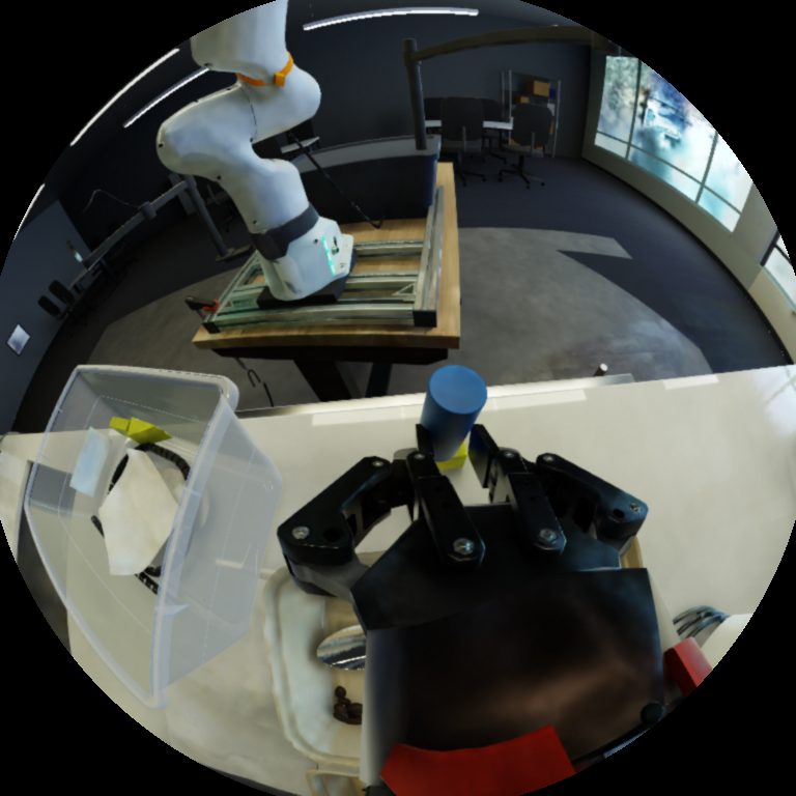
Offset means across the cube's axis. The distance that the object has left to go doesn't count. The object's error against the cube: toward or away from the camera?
Toward

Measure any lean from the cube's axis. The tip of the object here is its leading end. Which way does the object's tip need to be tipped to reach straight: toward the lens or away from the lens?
Away from the lens, by 4.0°.

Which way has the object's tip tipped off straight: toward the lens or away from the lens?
Toward the lens, by 4.0°.

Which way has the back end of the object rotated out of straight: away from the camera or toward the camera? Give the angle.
Away from the camera, 4.0°

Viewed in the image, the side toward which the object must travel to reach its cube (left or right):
Right

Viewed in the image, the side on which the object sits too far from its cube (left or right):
Left

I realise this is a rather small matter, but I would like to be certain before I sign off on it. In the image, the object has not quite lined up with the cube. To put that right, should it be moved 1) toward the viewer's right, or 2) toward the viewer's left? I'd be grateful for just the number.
1

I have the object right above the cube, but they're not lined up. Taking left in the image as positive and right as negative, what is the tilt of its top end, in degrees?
-9.8°

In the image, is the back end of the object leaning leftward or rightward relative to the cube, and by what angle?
Rightward, 9.8°
